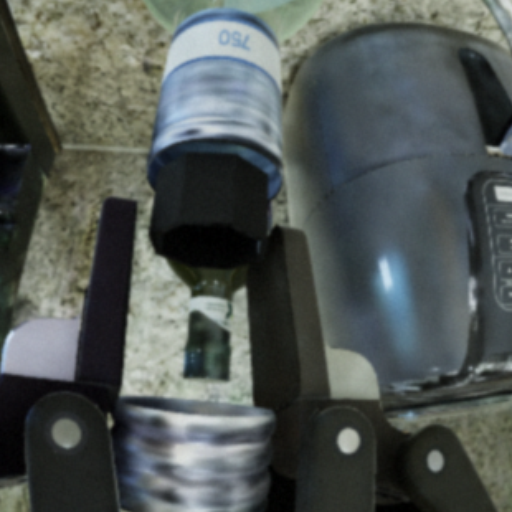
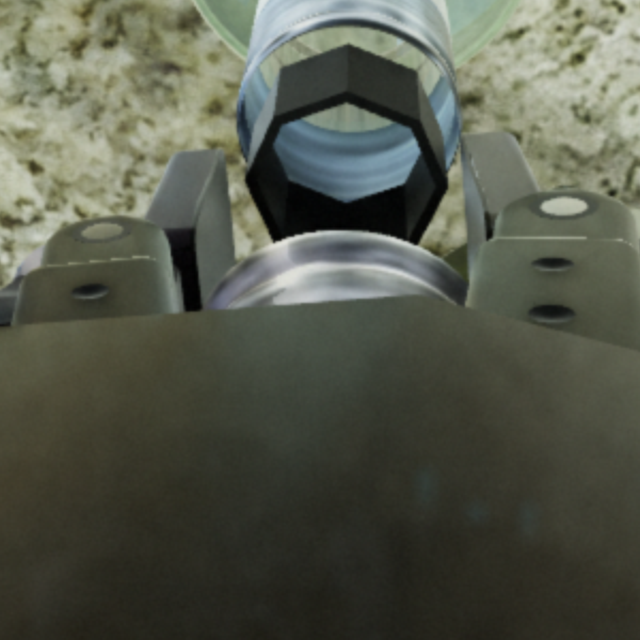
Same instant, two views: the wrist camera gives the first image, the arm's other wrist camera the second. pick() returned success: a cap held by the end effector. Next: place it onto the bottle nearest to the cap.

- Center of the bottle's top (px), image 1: (208, 248)
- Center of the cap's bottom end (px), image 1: (194, 405)
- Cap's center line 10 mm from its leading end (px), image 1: (189, 458)
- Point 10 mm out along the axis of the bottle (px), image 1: (204, 296)
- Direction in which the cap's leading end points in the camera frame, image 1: [0.09, -0.94, 0.34]
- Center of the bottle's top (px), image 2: (345, 183)
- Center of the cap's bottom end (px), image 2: (343, 343)
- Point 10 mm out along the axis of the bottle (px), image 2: (344, 224)
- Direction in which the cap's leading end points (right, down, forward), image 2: [0.09, -0.48, 0.87]
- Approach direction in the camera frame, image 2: [0.13, -0.36, 0.92]
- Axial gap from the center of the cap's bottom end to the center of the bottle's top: 30 mm
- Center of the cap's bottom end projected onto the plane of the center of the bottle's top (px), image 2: (347, 197)
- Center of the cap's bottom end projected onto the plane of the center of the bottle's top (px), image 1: (206, 251)
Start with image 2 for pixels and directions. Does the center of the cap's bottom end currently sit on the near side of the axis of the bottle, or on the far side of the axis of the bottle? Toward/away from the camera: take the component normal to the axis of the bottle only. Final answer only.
Far side
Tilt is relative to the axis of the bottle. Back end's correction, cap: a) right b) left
b
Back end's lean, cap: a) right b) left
a
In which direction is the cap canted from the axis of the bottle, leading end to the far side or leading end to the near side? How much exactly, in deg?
8° to the near side
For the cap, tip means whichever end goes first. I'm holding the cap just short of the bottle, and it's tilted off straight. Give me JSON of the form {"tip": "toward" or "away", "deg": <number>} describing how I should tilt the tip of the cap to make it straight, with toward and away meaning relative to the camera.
{"tip": "away", "deg": 8}
